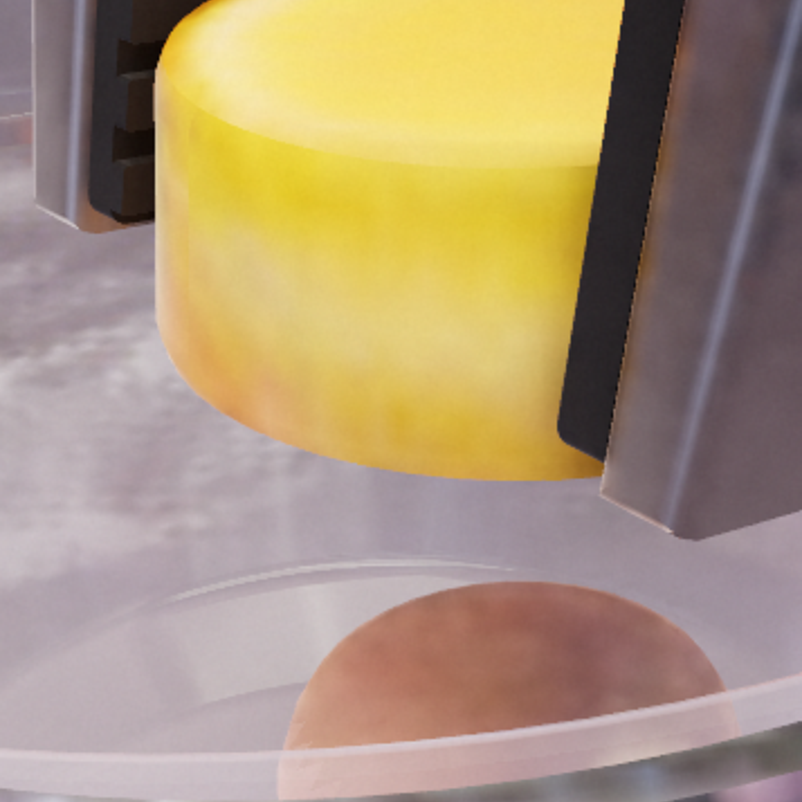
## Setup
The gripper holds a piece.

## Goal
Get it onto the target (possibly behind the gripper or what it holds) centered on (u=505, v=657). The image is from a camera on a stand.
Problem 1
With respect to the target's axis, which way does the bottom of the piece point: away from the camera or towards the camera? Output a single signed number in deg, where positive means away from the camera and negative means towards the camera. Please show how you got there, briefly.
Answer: Bottom at (498, 330)
10 mm back along its center line: (510, 126)
If it were straight, that would be at (498, 131)
The difference has a component of 4.6 px away from the camera
At about 9.4 px/mm, that's 4.6 / 9.4 = 0.5 mm
Its top leans asin(0.5 / 10) = 3° that way, so its bottom points towards the camera
So: -3
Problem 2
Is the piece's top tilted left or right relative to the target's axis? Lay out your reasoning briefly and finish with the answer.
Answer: Bottom at (498, 330)
10 mm back along its center line: (510, 126)
If it were straight, that would be at (498, 131)
The difference has a component of 12.8 px right
At about 22.97 px/mm, that's 12.8 / 22.97 = 0.6 mm
Its top leans asin(0.6 / 10) = 3° that way, so its bottom points left
So: Right
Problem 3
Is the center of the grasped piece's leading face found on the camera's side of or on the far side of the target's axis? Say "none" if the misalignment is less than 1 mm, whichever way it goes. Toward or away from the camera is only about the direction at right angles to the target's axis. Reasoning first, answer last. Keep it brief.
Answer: Bottom at (498, 330), target at (505, 657)
Gap along the axis ≈ 19.4 mm
Pushed straight on, it lands at (500, 660)
Its miss has a component of 2.1 px towards the camera
Scale that way ≈ 11.27 px/mm
Offset = 2.1 / 11.27 = 0.2 mm
So: none
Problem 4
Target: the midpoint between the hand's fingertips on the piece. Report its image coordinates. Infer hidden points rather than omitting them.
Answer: (487, 271)
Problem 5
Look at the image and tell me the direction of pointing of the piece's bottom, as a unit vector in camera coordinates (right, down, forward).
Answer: [0.09, 0.80, 0.59]
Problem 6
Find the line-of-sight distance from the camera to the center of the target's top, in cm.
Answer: 12.7 cm
